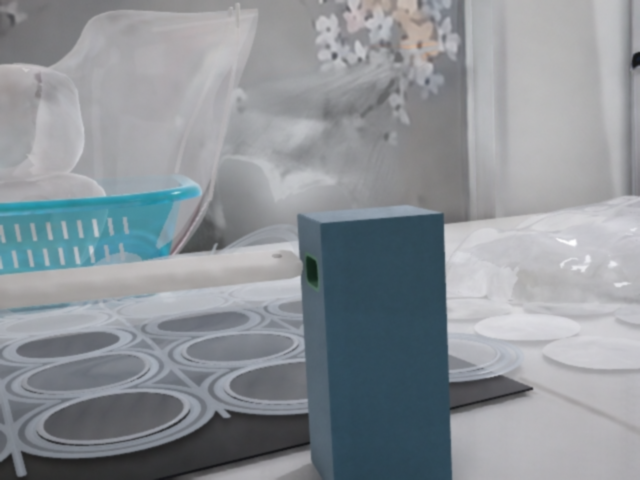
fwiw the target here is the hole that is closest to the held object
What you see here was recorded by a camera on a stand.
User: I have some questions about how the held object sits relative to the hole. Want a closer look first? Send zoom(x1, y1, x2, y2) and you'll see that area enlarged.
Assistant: zoom(110, 170, 330, 390)
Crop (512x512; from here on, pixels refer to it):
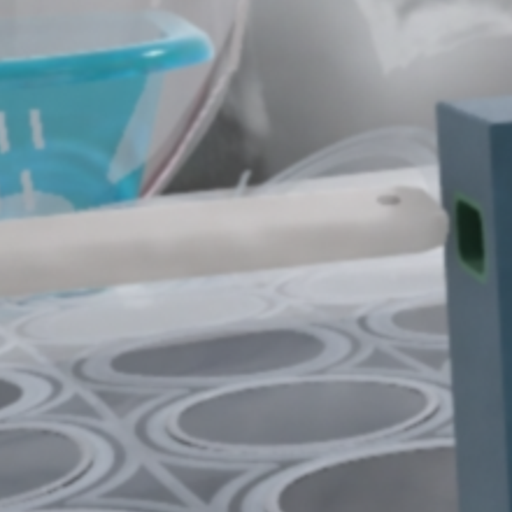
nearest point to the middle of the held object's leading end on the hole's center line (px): [443, 238]
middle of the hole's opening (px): [469, 236]
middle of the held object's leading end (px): [438, 215]
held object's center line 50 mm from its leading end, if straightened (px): [39, 253]
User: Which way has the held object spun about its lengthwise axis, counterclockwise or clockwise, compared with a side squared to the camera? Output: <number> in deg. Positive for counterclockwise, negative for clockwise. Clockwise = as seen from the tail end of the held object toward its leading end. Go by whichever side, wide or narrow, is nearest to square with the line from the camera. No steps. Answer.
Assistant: -25
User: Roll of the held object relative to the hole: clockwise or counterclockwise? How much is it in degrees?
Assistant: clockwise, 15 degrees
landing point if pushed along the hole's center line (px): [465, 213]
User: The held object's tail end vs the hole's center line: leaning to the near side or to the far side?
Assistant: near side
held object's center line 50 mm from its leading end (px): [43, 255]
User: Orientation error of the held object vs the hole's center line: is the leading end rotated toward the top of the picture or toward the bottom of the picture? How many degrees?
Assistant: 0 degrees
